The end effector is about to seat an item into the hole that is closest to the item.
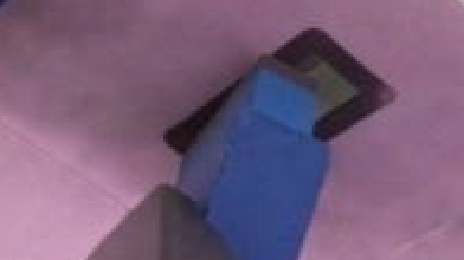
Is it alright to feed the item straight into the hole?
No. Turn the item 15 degrees clockwise, as seen from its back end. Move the item 2.6 mm right. Then push it straight in.
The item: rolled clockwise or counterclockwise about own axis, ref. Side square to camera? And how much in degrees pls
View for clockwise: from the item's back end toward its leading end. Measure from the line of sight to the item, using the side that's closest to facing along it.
Clockwise, 20 degrees
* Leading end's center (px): x=248, y=121
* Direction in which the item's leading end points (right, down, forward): [0.06, -0.68, 0.73]
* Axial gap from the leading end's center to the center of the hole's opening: 1.5 mm
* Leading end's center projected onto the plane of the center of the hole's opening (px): x=250, y=111
